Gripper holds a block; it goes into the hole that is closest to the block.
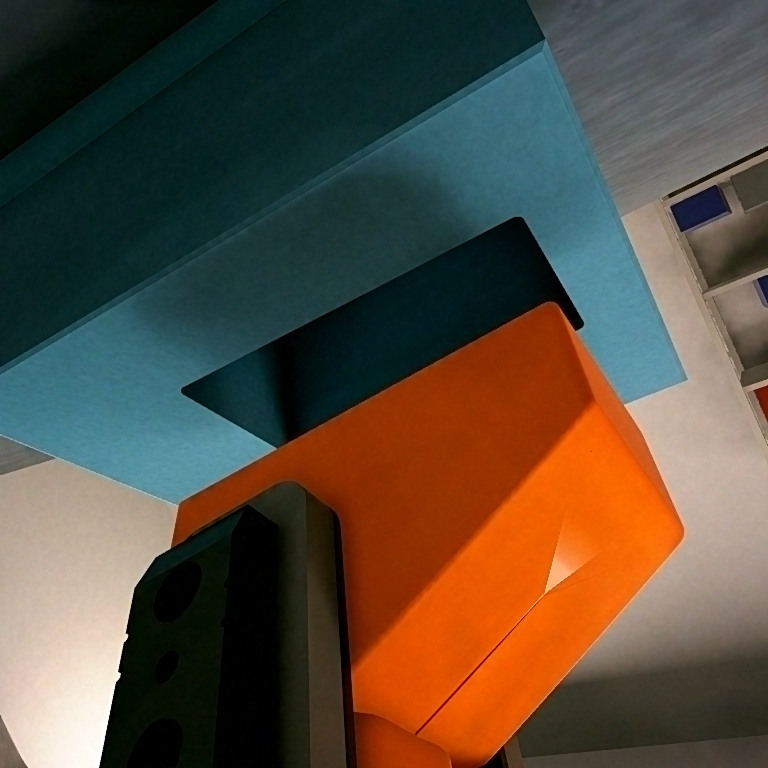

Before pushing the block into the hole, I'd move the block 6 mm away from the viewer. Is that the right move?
No. Swing the block's back end 3° to the right and 13° away from the viewer, pivoting on its leading end. Turn it 3° clockwise, as seen from its back end. Then make that move, and slide it straight in.
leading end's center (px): (404, 469)
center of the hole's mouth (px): (382, 358)
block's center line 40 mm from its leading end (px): (432, 754)
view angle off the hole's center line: 54°
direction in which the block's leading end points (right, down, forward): [-0.06, -0.68, 0.73]
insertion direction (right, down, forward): [-0.14, -0.82, 0.56]
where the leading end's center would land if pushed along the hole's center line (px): (380, 336)
